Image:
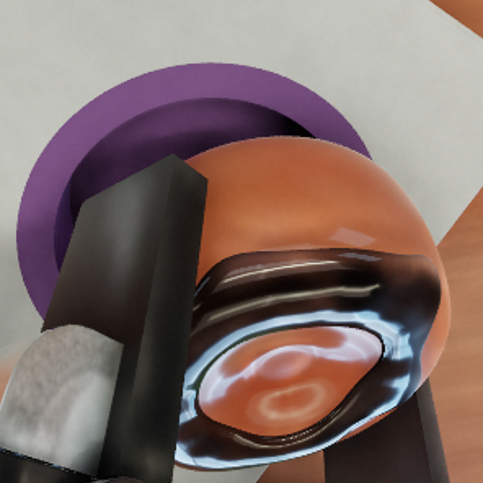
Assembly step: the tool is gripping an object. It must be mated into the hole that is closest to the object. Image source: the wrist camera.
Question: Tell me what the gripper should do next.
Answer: Swing the object's rear end 16° towards the camera, pivoting on its leading end. Shift the object 10 mm left and 1 mm away from the camera. Then push it straight in.
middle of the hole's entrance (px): [208, 239]
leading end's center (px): [258, 249]
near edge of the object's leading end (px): [245, 134]
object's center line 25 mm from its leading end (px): [288, 380]
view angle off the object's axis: 51°
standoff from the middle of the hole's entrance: 8 mm
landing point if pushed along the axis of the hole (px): [252, 225]
